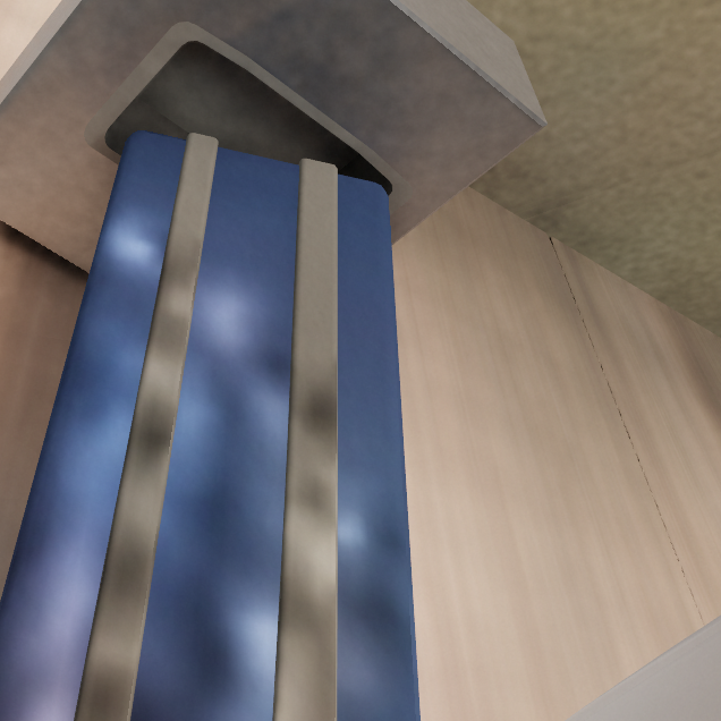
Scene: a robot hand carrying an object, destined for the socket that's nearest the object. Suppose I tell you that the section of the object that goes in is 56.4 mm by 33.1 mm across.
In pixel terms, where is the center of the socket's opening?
(250, 162)
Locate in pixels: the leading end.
(245, 199)
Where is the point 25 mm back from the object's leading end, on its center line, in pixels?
(236, 288)
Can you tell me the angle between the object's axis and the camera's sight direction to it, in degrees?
46
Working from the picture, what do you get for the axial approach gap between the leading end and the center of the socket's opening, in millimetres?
9
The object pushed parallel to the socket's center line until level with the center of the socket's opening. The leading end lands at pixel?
(248, 173)
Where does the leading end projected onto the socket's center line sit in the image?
(247, 187)
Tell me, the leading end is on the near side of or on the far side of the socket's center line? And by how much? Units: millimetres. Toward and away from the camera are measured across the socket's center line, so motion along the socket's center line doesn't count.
3 mm to the far side
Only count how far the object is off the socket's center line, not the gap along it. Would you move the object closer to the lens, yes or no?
Yes
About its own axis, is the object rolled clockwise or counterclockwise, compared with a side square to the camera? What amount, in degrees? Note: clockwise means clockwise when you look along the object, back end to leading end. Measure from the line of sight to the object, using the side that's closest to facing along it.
9° clockwise
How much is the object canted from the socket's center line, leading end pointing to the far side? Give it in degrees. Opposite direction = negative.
-7
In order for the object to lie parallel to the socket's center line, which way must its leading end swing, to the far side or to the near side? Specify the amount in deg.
7° to the far side
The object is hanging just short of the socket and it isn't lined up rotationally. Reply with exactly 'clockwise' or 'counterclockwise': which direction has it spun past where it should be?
counterclockwise
